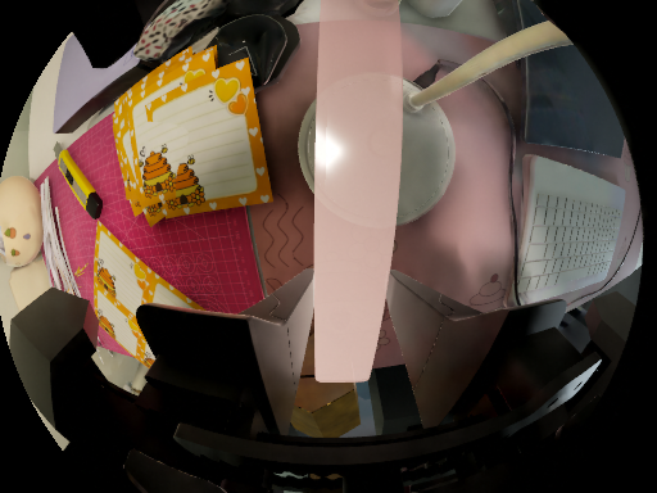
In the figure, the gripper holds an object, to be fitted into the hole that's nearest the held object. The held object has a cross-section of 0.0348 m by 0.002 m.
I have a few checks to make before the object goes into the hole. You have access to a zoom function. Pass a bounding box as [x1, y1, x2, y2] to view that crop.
[180, 170, 430, 420]
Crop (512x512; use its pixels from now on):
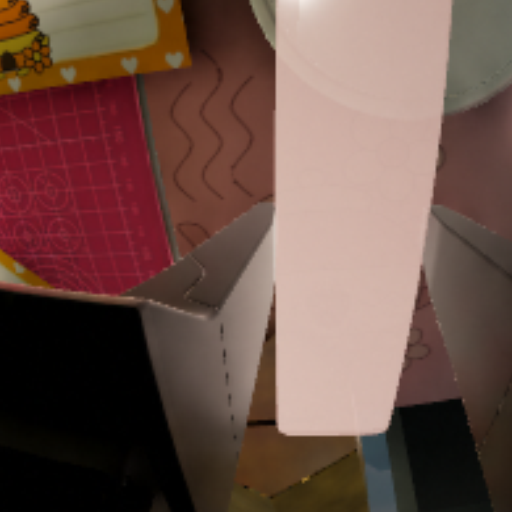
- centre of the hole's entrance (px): (274, 422)
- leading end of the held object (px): (332, 433)
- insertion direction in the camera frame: [0.17, 0.93, 0.32]
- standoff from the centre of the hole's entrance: 3 mm
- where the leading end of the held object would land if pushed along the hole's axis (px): (334, 438)
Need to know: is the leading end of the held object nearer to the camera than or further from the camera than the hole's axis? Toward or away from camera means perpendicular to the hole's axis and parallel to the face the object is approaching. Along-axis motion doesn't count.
nearer
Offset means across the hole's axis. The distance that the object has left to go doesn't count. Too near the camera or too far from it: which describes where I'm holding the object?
Too near the camera.
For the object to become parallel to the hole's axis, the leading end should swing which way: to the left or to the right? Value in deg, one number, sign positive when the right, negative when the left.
11
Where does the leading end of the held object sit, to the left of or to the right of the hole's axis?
right
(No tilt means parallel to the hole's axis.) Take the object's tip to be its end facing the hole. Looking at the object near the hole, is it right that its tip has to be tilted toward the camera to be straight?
Yes
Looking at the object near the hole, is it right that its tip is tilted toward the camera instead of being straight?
No
